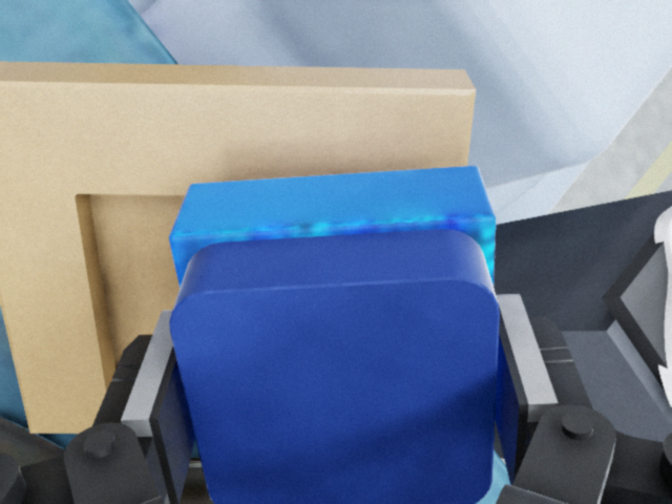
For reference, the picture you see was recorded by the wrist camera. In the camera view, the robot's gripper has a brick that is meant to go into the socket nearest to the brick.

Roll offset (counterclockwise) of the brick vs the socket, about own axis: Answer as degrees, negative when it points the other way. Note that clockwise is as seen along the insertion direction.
5.5
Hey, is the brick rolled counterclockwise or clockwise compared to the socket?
Counterclockwise
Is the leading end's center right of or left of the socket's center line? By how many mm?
Right, 31.7 mm
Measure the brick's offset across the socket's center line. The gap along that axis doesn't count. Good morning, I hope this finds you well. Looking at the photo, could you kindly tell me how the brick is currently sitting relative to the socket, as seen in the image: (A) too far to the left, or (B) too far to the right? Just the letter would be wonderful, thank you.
B
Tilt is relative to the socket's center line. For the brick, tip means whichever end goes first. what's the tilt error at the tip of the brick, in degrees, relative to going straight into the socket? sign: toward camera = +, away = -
+2.3°
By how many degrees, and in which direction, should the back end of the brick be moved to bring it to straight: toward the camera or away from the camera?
2.3°, toward the camera
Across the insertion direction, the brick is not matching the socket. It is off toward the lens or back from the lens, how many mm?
Toward the lens, 23.7 mm.
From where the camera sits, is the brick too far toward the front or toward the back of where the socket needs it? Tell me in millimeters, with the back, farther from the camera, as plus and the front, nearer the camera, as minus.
-23.7 mm
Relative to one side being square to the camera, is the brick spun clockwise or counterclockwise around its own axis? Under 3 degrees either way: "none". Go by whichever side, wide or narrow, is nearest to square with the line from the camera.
Counterclockwise
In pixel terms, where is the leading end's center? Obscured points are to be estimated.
[342, 292]
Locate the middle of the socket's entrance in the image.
[216, 307]
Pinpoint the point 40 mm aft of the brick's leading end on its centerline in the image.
[341, 409]
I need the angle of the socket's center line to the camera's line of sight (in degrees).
34.2 degrees
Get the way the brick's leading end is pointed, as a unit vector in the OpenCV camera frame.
[0.01, -0.52, 0.86]
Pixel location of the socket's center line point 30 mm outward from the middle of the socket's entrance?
[200, 375]
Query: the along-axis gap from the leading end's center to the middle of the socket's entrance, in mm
23.1 mm
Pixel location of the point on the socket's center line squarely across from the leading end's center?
[204, 358]
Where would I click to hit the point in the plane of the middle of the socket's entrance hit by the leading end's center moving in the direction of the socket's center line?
[341, 246]
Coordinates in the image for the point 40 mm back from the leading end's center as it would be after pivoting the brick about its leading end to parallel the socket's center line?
[345, 403]
